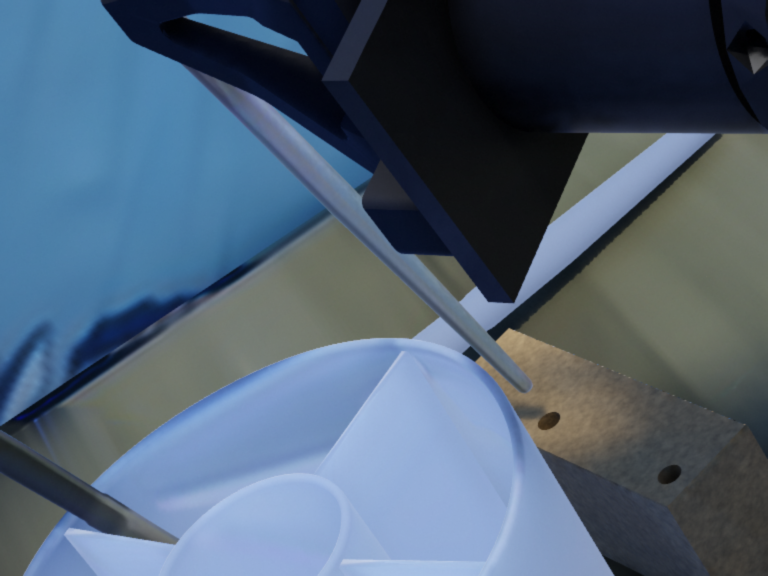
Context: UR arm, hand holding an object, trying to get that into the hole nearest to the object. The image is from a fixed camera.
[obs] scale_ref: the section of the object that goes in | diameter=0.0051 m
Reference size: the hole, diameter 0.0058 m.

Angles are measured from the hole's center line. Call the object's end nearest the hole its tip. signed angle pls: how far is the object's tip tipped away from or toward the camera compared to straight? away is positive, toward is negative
+2°

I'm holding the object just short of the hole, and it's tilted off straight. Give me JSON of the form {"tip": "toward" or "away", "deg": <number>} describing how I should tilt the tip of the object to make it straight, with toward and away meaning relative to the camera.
{"tip": "toward", "deg": 2}

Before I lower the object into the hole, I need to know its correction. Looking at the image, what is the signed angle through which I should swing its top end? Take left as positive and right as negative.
-10°

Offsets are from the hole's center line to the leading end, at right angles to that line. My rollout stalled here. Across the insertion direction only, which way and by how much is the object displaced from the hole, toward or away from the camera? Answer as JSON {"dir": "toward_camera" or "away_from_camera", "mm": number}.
{"dir": "away_from_camera", "mm": 2}

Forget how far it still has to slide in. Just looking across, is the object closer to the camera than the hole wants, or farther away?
farther away

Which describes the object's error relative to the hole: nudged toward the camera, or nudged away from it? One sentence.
It's nudged away from the camera.
